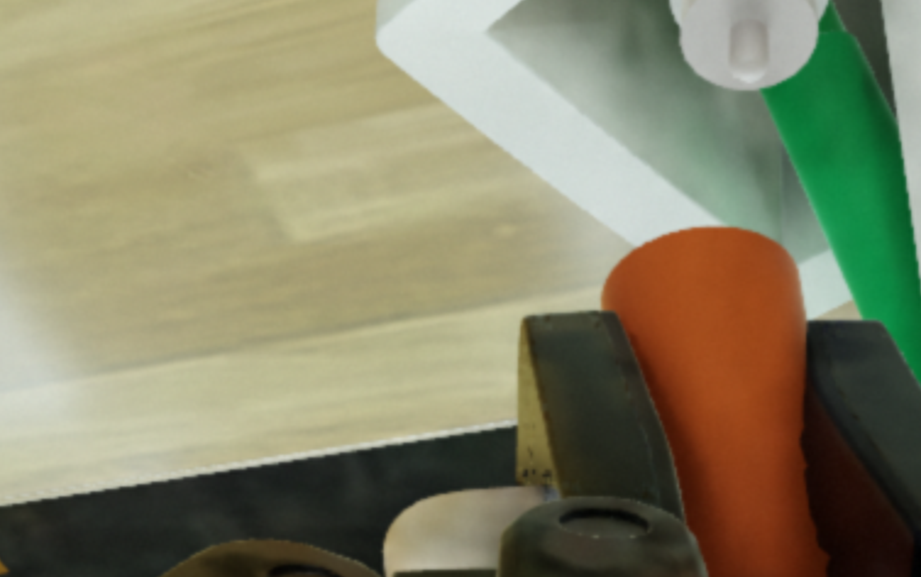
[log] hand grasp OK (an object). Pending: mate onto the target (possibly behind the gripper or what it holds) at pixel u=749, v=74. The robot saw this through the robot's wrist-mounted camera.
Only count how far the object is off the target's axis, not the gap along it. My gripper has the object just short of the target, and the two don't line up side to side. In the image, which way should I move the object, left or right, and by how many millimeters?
Right, 5 mm

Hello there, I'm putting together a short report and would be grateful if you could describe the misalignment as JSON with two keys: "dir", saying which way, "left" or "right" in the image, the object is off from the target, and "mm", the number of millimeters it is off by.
{"dir": "left", "mm": 5}

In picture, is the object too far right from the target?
No

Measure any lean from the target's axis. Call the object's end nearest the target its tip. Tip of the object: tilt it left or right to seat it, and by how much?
Right by 5°

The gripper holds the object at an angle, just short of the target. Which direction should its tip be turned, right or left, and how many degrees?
Right, 5 degrees

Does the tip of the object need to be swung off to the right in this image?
Yes.

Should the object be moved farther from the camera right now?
Yes
